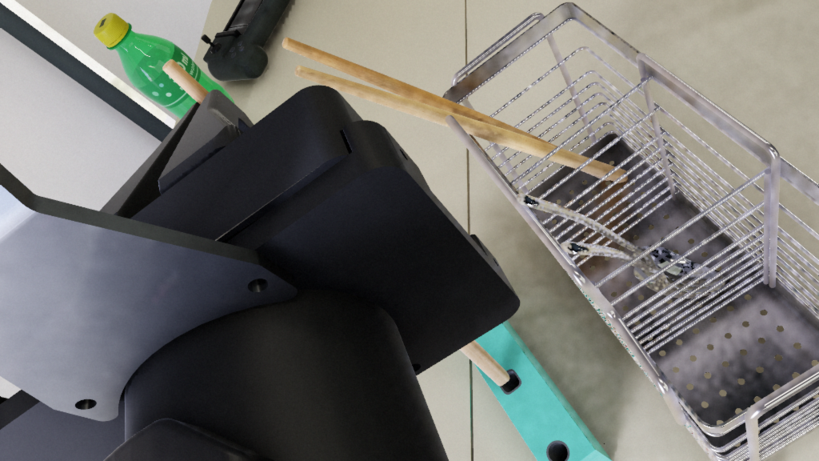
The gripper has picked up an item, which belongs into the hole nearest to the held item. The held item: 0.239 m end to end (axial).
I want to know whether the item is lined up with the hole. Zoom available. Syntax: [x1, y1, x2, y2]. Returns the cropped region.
[470, 310, 570, 410]
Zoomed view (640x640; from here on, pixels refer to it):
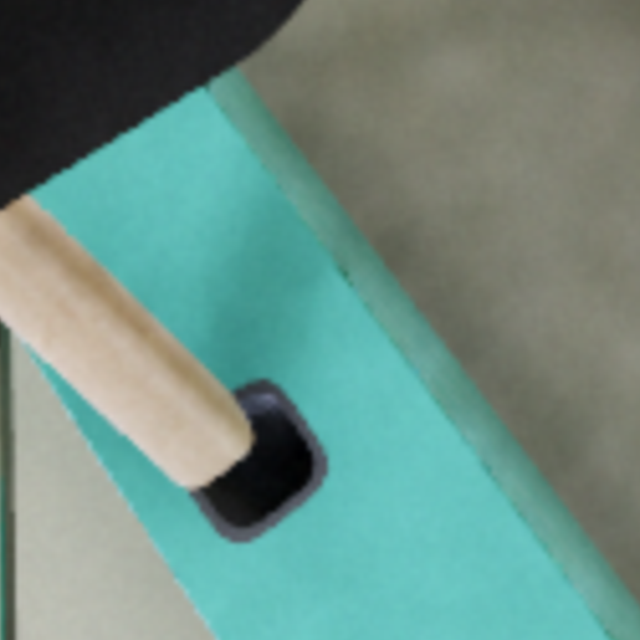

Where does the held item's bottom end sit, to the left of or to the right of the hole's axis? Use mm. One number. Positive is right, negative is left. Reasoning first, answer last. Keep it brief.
Leading end at (204, 437), hole at (249, 460)
Gap along the axis ≈ 3.7 mm
Pushed straight in, it lands at (219, 447)
Its miss has a component of 29.4 px left
Scale that way ≈ 10.76 px/mm
Offset = 29.4 / 10.76 = 2.7 mm
Final answer: -2.7

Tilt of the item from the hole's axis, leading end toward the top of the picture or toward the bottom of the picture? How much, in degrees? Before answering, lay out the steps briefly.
Leading end at (204, 437)
20 mm back along its center line: (105, 344)
If it were straight, that would be at (120, 378)
The difference has a component of 36.5 px toward the top of the picture
At about 11.61 px/mm, that's 36.5 / 11.61 = 3.1 mm
Its rear end leans asin(3.1 / 20) = 9° that way, so its leading end points toward the bottom of the picture
Final answer: down, 9 degrees

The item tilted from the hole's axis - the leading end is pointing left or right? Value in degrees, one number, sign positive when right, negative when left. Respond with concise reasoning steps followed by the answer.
Leading end at (204, 437)
20 mm back along its center line: (105, 344)
If it were straight, that would be at (120, 378)
The difference has a component of 13.7 px left
At about 11.16 px/mm, that's 13.7 / 11.16 = 1.2 mm
Its rear end leans asin(1.2 / 20) = 3° that way, so its leading end points right
Final answer: 3

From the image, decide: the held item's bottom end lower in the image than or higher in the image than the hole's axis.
higher
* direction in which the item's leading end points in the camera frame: [0.52, 0.56, 0.64]
